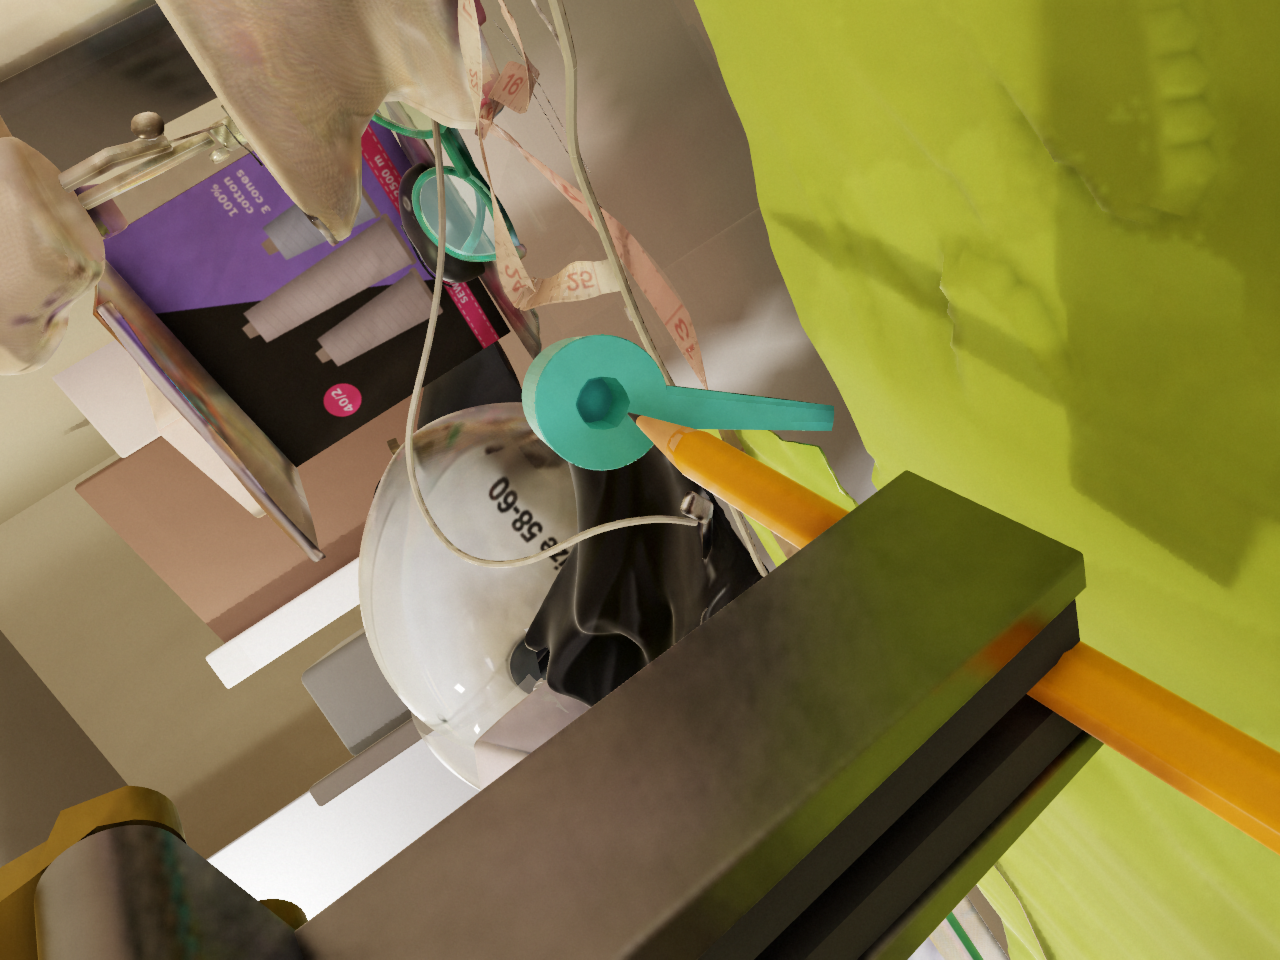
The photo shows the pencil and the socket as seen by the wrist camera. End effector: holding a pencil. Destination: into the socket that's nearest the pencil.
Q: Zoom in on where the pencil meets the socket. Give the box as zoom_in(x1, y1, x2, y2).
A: zoom_in(500, 300, 760, 560)
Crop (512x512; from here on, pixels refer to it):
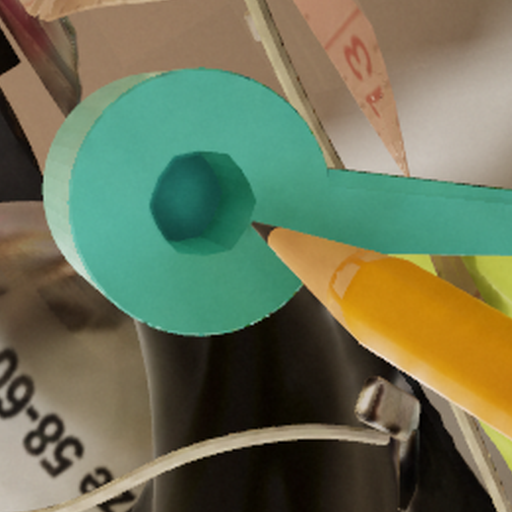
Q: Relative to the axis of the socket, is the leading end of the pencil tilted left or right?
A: left
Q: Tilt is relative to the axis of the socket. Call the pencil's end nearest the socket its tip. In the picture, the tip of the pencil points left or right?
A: left
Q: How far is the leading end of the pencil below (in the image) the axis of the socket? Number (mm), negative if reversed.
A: 0.3
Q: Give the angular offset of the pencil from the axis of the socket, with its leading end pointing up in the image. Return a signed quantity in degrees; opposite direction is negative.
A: 15
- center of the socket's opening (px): [202, 203]
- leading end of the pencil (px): [253, 223]
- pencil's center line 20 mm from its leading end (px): [392, 306]
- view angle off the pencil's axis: 38 degrees
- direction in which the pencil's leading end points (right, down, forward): [-0.53, -0.37, 0.76]
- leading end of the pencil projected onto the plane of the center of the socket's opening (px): [199, 206]
